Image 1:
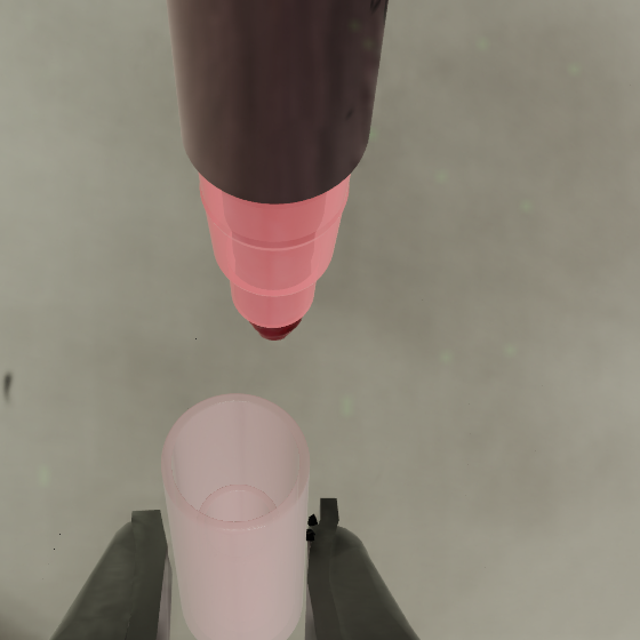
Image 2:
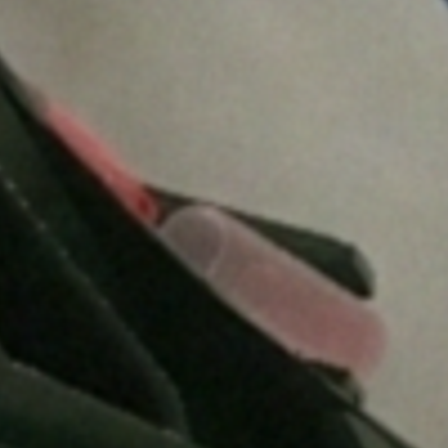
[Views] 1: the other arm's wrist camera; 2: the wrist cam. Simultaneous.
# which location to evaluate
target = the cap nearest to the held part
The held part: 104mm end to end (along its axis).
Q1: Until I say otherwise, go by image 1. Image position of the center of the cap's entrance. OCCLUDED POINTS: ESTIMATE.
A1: [235, 460]

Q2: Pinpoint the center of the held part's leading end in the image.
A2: [276, 331]

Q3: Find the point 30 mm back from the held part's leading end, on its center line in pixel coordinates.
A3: [280, 88]

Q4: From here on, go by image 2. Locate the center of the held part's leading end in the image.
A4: [151, 220]

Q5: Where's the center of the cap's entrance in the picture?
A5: [188, 246]

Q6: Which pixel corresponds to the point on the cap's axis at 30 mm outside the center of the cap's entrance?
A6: [42, 150]

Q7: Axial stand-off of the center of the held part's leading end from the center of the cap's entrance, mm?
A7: 14.1 mm

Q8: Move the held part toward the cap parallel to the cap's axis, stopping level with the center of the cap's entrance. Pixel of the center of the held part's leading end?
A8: [217, 263]

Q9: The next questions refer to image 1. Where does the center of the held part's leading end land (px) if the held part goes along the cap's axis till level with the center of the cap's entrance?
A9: [274, 407]

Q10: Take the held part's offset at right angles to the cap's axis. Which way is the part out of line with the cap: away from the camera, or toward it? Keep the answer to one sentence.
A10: It is out of line away from the camera.

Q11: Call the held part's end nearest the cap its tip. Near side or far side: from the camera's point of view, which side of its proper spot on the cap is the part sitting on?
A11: Far side

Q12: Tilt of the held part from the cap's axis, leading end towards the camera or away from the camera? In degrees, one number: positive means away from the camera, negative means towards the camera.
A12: 0

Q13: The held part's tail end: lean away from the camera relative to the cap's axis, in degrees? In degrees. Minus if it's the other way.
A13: 0
